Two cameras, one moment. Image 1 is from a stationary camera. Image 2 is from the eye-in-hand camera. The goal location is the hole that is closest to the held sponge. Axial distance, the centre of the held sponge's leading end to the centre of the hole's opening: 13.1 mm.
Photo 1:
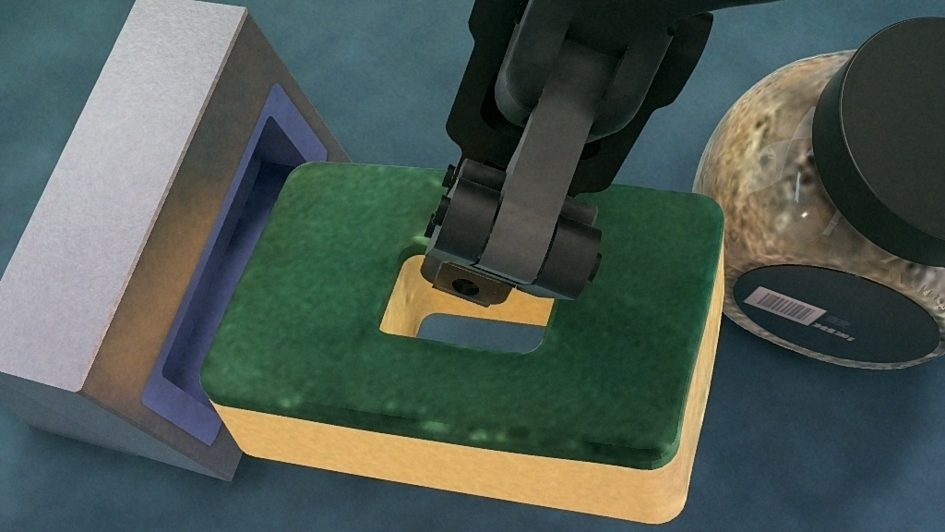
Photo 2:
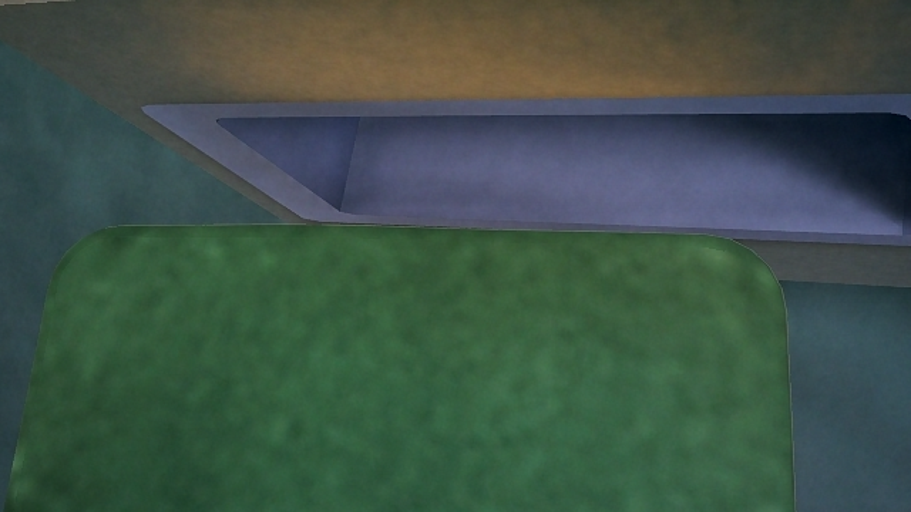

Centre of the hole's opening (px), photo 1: [243, 264]
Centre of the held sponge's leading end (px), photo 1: [261, 299]
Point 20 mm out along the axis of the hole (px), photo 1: [310, 279]
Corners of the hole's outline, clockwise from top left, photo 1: [269, 112], [314, 171], [217, 414], [159, 374]
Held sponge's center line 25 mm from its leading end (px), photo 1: [354, 311]
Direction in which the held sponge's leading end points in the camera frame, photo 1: [-0.95, -0.11, 0.29]
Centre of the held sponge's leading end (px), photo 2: [430, 264]
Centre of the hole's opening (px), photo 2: [559, 175]
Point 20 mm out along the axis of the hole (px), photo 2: [531, 350]
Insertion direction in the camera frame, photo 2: [0.17, -0.95, 0.26]
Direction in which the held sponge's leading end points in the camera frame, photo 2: [0.08, -0.96, 0.28]
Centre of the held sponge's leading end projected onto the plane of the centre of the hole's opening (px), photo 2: [451, 150]
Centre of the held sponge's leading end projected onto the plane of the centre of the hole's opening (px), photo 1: [217, 289]

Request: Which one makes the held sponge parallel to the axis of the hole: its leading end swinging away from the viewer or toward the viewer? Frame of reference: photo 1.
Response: Away

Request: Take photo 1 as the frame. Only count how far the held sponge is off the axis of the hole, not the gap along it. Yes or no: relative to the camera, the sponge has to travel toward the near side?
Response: No

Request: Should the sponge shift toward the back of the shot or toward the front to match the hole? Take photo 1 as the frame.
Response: Toward the back

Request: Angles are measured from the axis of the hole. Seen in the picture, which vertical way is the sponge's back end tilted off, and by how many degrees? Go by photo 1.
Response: Up, 5.0°

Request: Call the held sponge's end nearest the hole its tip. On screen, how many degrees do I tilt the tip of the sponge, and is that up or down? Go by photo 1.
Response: 5.0°, up

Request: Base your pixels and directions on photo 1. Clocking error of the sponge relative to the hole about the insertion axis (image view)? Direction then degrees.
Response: CW 13.6 deg

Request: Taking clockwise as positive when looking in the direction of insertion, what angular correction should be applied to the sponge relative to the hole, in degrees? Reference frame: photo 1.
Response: -13.6°

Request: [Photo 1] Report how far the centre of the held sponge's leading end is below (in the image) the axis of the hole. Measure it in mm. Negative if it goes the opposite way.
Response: +7.7

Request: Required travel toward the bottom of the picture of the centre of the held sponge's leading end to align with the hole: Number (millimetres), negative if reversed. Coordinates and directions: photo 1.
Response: -7.7

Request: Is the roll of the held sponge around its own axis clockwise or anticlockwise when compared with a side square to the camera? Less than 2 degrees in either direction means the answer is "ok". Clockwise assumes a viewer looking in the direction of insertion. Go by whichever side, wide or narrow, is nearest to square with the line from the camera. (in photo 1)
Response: Clockwise

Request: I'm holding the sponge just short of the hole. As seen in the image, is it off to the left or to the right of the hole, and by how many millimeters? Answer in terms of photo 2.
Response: To the left, 12.1 mm

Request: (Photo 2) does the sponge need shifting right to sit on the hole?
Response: yes
